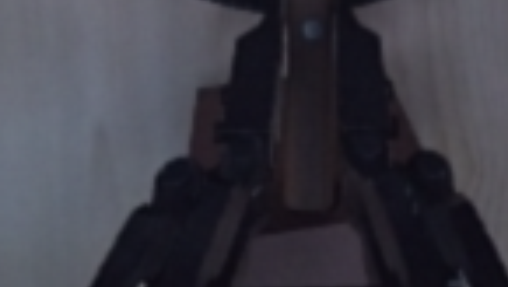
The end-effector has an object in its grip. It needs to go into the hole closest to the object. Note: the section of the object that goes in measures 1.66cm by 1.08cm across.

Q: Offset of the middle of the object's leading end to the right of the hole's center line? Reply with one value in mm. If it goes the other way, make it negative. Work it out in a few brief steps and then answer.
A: Leading end at [309, 199], hole at [313, 195]
Gap along the axis ≈ 1.2 mm
Pushed straight in, it lands at [309, 203]
Its miss has a component of 4.6 px to the left
Scale that way ≈ 2.93 px/mm
Offset = 4.6 / 2.93 = 1.6 mm
So: -1.6
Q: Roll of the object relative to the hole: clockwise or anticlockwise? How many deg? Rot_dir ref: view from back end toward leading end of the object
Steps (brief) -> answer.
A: Across its leading end, its midline runs from [285, 198] to [333, 200]
Matched to the hole, that would run from [285, 203] to [333, 196]
So it's rolled about 13° clockwise
So: clockwise, 13°
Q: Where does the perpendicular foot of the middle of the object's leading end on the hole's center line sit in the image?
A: [313, 192]
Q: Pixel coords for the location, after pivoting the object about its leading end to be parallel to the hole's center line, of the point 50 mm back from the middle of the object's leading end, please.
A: [309, 60]
